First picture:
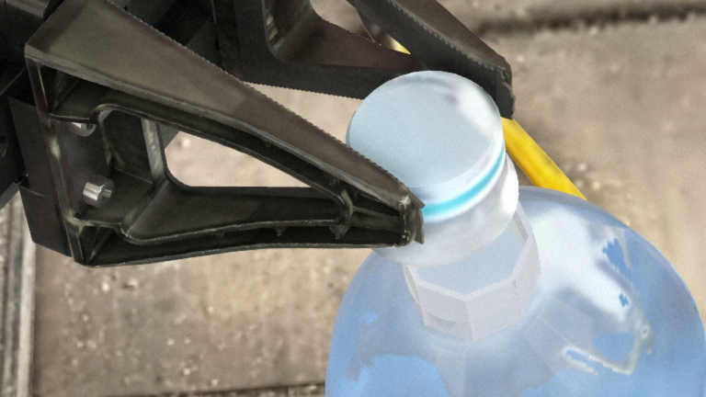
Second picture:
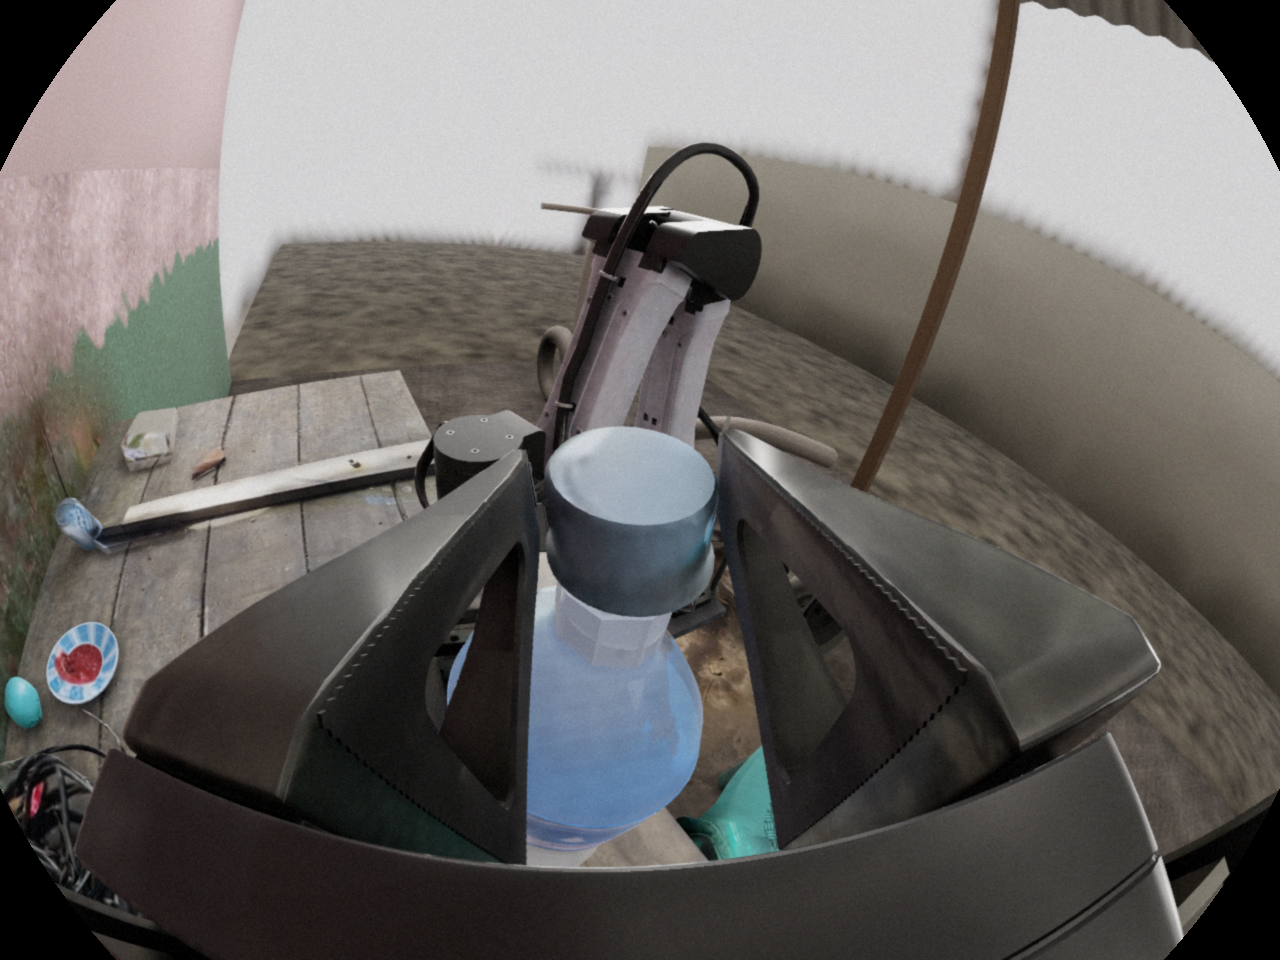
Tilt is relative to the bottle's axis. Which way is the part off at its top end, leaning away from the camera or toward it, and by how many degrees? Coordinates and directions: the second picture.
Toward the camera, 6°

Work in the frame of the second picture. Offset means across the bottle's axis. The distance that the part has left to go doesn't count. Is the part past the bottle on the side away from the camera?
No

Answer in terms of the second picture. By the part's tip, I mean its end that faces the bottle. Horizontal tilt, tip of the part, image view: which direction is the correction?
Left

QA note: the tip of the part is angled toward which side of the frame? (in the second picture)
Right

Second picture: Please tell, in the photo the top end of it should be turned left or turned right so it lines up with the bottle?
right
